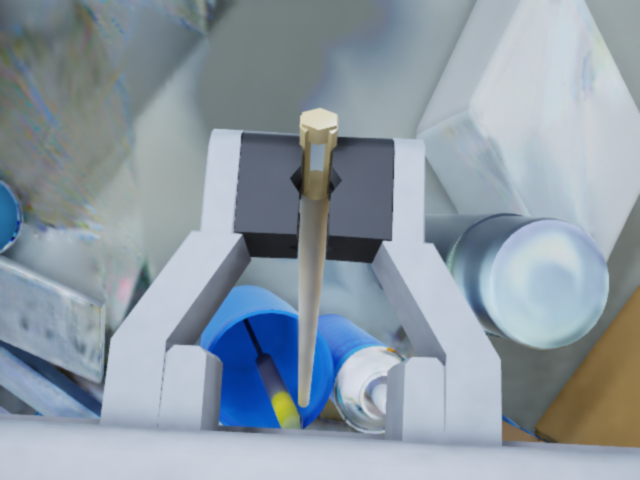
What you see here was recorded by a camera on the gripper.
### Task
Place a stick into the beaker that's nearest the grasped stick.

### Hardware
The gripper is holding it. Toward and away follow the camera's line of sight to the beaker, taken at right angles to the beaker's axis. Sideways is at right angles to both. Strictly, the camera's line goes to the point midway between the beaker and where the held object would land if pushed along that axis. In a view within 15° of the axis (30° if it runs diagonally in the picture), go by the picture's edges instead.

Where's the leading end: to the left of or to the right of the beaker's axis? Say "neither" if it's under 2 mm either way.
right

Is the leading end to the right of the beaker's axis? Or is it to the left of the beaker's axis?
right

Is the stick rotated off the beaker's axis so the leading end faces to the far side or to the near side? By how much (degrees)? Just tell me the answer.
far side, 25°

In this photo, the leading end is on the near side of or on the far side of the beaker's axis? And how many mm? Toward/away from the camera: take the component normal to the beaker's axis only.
far side, 15.9 mm

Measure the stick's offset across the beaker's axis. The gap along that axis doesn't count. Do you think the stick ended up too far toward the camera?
No

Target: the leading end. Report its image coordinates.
(303, 401)

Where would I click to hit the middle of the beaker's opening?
(269, 375)

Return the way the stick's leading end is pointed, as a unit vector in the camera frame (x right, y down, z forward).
[-0.03, 0.37, 0.93]

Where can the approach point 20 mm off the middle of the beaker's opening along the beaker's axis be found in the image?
(273, 383)

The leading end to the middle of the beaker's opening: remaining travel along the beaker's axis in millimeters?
Can't tell exactly from nearly end-on: roughly 0 to 29 mm. A look from the side would settle it.

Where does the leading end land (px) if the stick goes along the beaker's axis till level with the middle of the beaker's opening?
(296, 390)

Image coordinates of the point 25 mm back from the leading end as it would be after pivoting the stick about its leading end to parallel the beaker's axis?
(311, 415)

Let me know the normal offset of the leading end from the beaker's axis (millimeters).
18.4 mm
